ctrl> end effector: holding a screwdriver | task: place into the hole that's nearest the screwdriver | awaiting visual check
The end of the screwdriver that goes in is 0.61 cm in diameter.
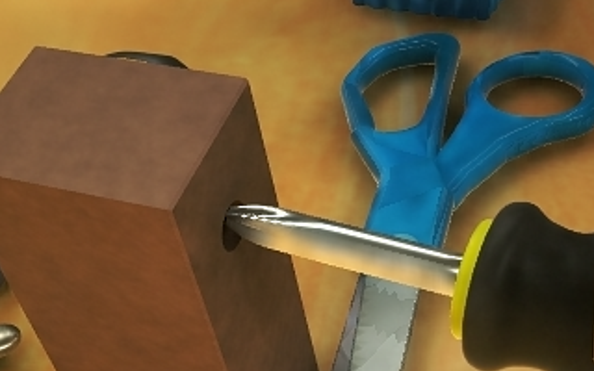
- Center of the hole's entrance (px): (233, 226)
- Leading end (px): (228, 215)
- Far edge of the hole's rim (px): (244, 228)
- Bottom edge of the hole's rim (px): (228, 252)
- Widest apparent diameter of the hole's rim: 53 px
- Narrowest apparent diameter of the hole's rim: 21 px
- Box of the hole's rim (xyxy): [221, 199, 245, 252]
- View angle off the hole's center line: 66°
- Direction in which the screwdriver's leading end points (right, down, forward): [-0.92, -0.26, 0.30]
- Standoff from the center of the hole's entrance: 0.9 mm
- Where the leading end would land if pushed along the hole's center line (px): (222, 214)
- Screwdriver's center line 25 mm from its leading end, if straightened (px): (390, 247)
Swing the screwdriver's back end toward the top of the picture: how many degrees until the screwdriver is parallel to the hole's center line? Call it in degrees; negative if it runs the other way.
4
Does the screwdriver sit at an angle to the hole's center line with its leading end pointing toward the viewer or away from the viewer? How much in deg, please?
1° toward
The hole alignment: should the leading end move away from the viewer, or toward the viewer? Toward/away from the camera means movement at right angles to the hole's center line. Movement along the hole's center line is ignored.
Away
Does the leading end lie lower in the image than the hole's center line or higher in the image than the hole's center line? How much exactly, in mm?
1.4 mm higher
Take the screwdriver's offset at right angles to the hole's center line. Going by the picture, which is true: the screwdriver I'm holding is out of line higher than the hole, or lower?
higher
